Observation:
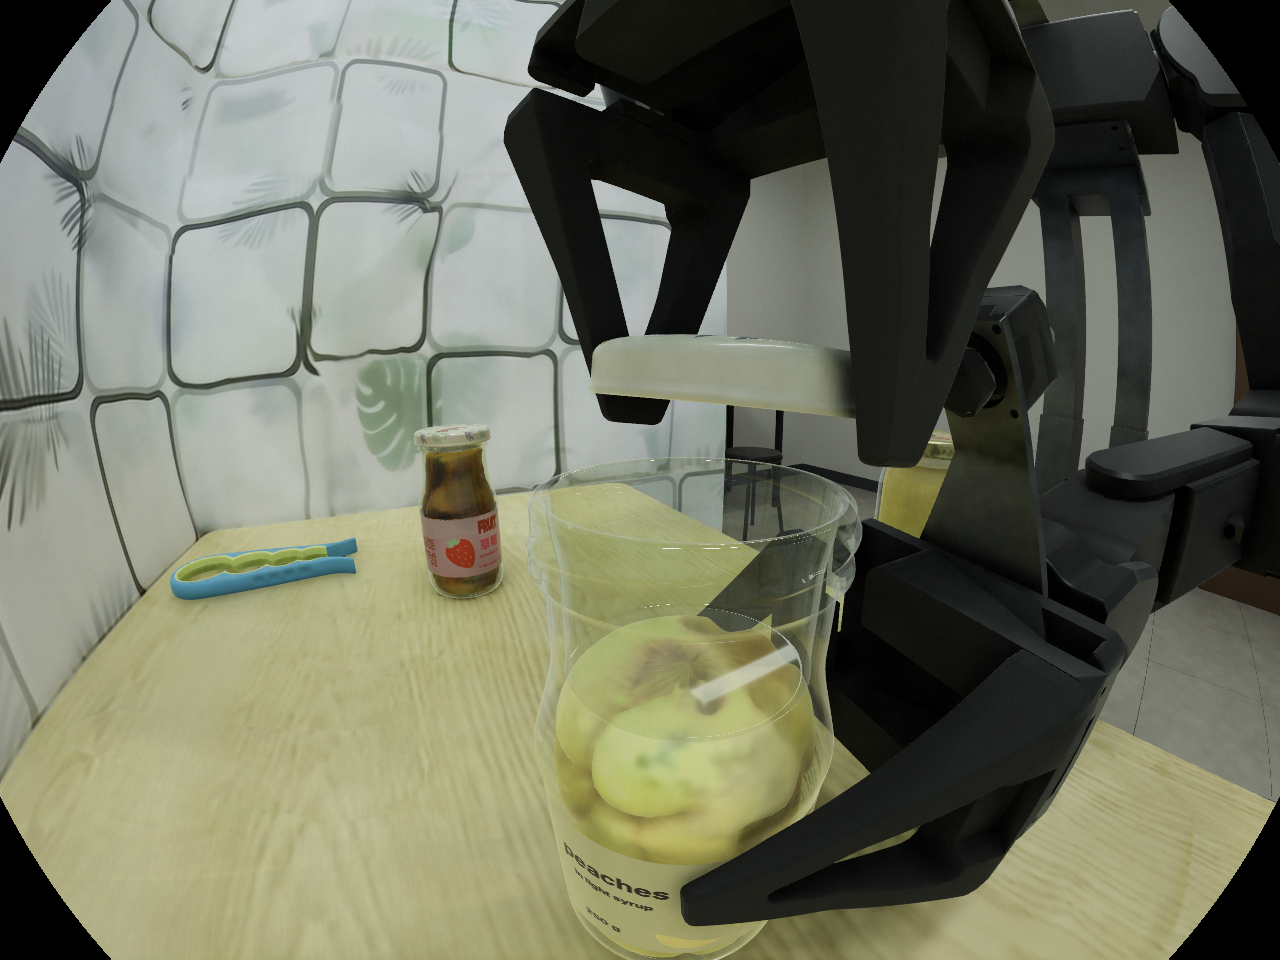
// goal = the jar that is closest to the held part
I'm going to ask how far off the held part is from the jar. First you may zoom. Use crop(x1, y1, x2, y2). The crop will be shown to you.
crop(370, 180, 980, 790)
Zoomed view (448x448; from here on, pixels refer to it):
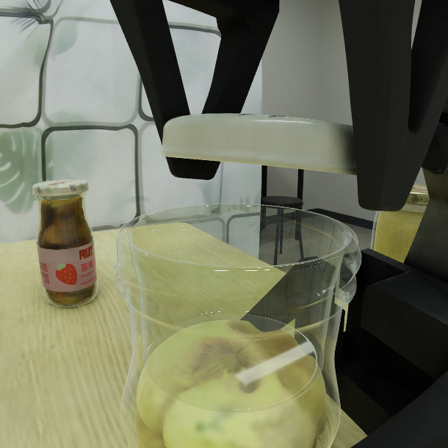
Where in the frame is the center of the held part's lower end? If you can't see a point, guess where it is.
(280, 165)
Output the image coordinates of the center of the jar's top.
(237, 225)
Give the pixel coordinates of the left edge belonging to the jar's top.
(123, 220)
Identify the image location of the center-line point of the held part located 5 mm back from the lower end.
(282, 145)
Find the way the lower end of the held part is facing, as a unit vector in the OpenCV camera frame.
[-0.07, 0.98, 0.18]
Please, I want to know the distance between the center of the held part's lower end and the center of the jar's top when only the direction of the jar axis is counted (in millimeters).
13 mm
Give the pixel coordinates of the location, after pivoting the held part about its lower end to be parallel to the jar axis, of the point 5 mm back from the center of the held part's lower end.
(281, 145)
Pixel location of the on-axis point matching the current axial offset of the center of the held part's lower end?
(238, 168)
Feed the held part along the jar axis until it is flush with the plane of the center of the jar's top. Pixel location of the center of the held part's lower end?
(279, 215)
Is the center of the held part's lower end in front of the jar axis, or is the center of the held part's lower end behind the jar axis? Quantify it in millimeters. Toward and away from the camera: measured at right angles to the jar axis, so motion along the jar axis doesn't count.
Behind, 12 mm
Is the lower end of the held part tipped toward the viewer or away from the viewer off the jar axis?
Toward
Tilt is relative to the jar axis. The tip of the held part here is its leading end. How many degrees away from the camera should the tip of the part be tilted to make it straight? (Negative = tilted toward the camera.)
4°
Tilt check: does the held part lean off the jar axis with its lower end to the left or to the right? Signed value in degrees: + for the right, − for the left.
-4
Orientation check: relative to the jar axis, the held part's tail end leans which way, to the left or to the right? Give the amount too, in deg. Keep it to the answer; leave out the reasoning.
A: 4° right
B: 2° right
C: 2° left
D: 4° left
A
